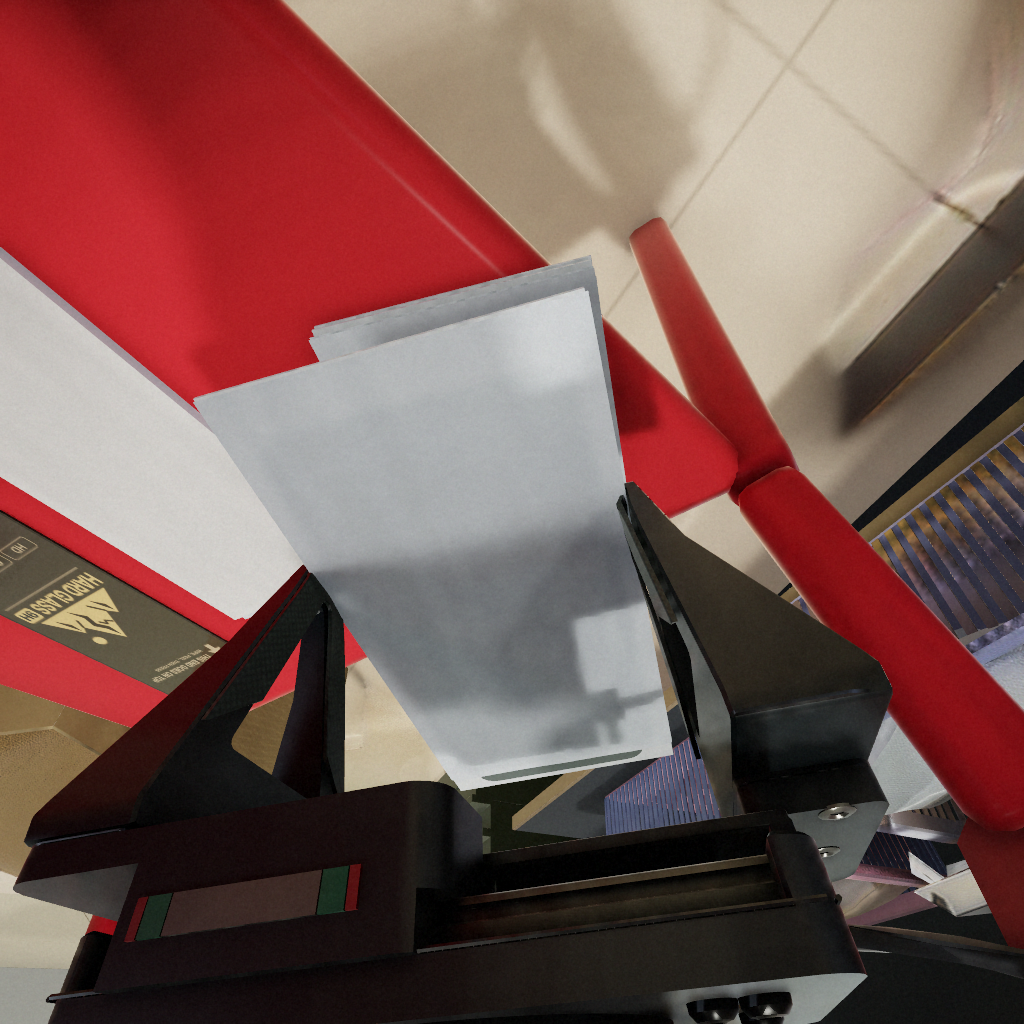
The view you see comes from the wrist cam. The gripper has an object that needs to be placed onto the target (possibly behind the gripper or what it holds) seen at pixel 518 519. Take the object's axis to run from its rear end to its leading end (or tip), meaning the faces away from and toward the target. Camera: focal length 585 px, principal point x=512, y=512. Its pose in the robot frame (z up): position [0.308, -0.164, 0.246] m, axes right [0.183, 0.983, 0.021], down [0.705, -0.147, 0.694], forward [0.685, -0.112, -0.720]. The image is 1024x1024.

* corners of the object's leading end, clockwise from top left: x=194, y=397, x=584, y=286, x=673, y=752, x=460, y=789
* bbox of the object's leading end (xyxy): [194, 286, 673, 789]
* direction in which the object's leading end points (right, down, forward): [-0.04, -0.62, 0.78]
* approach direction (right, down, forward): [-0.02, -0.69, 0.72]
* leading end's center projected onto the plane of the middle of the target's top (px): x=499, y=492

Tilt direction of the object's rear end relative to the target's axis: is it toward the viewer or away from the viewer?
toward

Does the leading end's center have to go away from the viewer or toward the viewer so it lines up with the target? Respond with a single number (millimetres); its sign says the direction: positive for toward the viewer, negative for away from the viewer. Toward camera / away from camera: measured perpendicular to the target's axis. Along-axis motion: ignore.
-13.9

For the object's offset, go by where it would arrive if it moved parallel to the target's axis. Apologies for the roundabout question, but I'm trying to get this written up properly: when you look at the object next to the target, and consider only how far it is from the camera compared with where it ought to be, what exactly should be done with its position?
Move it farther from the camera

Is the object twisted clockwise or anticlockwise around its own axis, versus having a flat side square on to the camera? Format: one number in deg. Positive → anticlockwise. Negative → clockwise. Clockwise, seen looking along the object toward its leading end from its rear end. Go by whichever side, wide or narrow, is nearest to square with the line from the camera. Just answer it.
14.9

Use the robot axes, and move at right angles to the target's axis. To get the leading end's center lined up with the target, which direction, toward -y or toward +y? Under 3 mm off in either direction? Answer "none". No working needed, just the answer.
+y

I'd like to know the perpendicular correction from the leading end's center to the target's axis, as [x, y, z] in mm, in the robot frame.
[14.8, 4.1, 0.0]

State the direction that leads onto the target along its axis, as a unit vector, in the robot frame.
[0.00, 0.00, -1.00]

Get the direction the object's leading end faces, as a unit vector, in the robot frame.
[0.09, -0.03, -1.00]

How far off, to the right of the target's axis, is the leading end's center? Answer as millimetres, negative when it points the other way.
-6.5

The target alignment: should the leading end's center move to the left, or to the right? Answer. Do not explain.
right

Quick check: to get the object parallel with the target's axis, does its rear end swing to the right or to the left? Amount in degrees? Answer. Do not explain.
left, 0.9°

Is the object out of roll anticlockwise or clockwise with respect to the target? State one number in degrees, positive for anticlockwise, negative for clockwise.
1.1

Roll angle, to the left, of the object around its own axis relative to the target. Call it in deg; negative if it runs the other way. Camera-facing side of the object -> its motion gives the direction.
1.1
